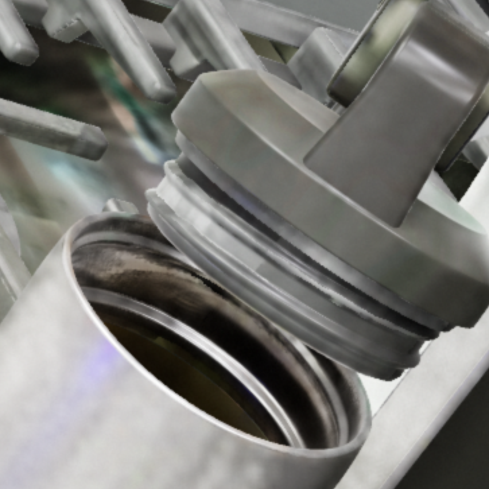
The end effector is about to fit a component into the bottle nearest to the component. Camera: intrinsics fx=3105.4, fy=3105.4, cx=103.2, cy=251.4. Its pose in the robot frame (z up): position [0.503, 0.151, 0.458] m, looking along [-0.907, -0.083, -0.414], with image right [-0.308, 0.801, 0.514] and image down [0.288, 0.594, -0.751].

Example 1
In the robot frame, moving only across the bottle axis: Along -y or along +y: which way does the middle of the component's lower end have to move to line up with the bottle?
-y

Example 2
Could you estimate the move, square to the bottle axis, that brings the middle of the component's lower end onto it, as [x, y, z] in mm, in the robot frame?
[8.2, -3.7, 0.0]

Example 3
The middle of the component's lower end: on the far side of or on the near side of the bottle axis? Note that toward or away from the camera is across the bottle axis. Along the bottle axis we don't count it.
far side

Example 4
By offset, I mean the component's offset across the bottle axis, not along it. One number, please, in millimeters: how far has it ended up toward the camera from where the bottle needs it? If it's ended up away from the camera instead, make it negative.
-8.1 mm

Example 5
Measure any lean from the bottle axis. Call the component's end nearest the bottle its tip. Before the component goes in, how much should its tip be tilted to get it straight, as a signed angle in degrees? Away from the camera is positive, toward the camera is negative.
+15.7°

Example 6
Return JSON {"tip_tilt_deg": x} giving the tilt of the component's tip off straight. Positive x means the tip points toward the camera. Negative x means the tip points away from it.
{"tip_tilt_deg": 15.7}

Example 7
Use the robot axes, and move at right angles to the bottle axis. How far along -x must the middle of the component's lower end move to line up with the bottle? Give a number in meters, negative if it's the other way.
-0.0082

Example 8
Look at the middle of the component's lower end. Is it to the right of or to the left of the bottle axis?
right

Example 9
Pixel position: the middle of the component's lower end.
(267, 296)

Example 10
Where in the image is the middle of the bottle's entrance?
(219, 331)

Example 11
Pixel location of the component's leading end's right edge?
(392, 384)

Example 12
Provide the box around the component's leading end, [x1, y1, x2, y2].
[144, 209, 391, 386]

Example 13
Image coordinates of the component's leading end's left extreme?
(143, 209)

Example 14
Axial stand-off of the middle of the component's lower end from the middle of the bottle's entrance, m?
0.0090 m

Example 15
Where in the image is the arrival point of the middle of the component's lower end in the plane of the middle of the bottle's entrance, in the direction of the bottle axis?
(244, 329)
